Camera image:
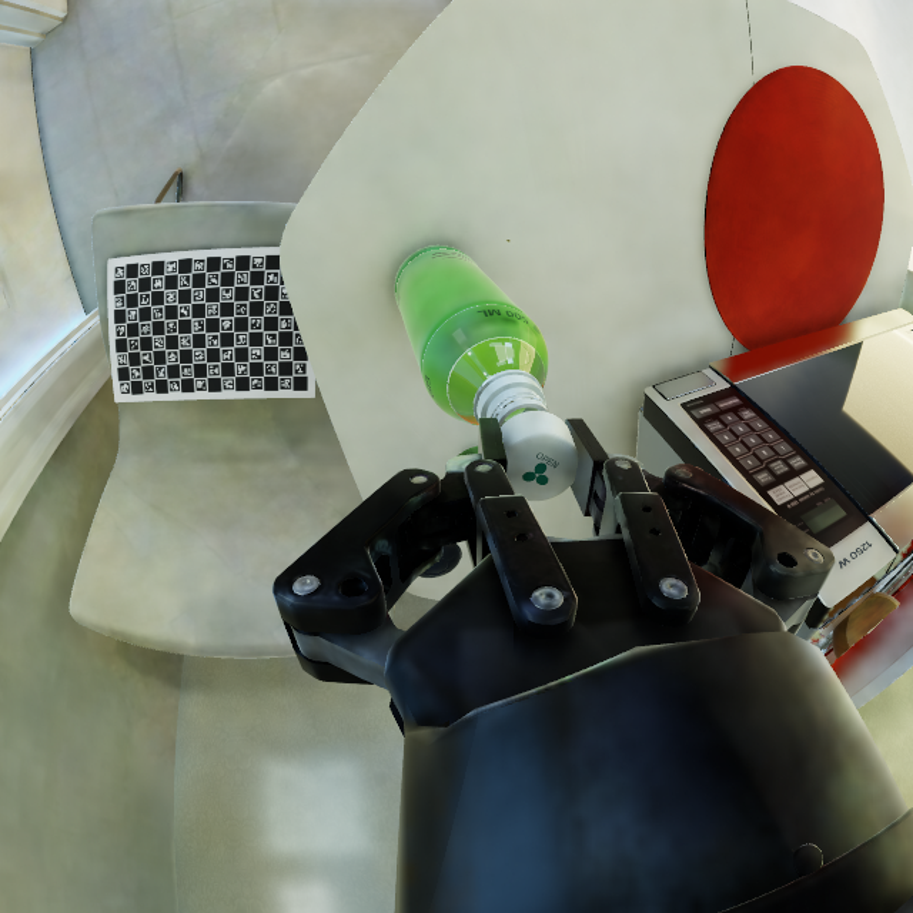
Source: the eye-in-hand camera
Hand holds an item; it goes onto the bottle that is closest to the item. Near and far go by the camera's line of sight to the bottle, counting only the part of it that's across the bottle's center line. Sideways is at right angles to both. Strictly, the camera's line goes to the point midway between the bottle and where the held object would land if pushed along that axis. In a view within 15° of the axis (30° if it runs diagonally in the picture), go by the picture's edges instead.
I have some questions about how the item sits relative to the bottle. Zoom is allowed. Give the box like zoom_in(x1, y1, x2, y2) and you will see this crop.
zoom_in(440, 360, 590, 510)
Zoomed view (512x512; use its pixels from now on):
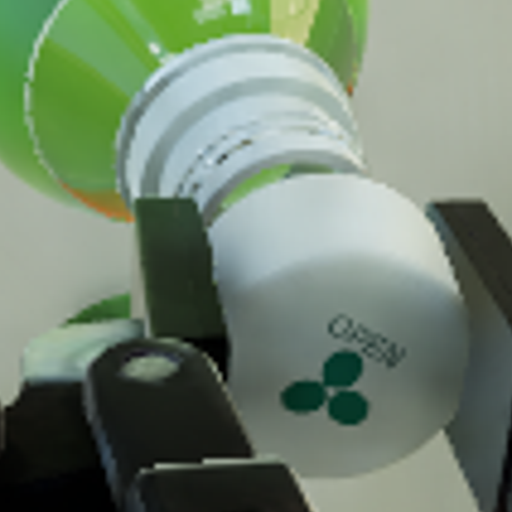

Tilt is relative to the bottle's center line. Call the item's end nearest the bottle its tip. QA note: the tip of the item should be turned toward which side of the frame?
Left

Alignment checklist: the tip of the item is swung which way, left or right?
right

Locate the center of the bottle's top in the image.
[286, 235]

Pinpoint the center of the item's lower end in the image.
[315, 286]

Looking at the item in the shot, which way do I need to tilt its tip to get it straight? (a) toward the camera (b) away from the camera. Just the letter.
a

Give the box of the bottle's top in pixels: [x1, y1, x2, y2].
[189, 149, 381, 316]

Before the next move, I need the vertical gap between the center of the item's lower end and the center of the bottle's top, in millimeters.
14.1

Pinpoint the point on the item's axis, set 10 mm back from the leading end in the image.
[328, 335]

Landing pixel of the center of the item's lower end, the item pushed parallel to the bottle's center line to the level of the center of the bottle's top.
[274, 216]

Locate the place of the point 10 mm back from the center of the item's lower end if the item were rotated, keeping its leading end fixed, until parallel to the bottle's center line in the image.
[346, 341]

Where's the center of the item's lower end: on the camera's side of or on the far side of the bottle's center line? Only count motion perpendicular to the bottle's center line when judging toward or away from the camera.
camera's side
